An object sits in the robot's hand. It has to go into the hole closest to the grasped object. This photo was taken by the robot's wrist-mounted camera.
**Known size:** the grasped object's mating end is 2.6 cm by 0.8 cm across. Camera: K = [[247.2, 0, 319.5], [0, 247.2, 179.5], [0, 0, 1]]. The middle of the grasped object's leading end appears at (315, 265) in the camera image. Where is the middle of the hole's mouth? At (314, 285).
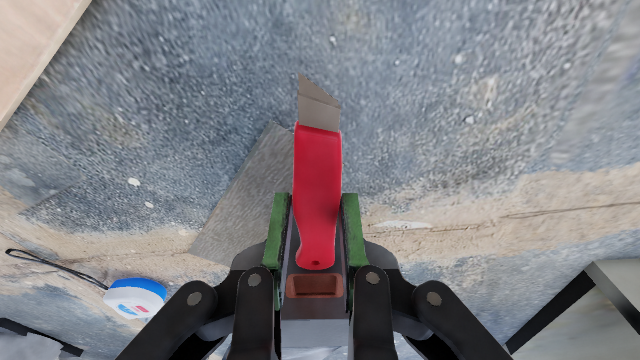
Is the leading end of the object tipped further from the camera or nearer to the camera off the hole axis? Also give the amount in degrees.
9° further
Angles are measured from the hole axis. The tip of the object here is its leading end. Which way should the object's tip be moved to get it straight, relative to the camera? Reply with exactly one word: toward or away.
toward
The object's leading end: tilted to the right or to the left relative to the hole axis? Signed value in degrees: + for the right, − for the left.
-1
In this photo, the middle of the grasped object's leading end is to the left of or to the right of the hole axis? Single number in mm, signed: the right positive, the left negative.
+0.9
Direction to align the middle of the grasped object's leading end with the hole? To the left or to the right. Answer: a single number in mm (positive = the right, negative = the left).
-0.9
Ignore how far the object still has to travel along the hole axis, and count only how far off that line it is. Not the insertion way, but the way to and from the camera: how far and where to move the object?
12.9 mm closer to the camera
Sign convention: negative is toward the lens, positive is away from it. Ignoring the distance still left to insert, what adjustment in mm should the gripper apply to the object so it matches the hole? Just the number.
-12.9
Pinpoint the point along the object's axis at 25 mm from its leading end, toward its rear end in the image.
(315, 249)
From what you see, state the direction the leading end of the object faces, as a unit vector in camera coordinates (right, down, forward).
[-0.01, 0.65, 0.76]
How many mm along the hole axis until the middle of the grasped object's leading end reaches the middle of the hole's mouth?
2.9 mm
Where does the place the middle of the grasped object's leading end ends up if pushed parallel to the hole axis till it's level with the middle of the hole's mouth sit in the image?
(315, 267)
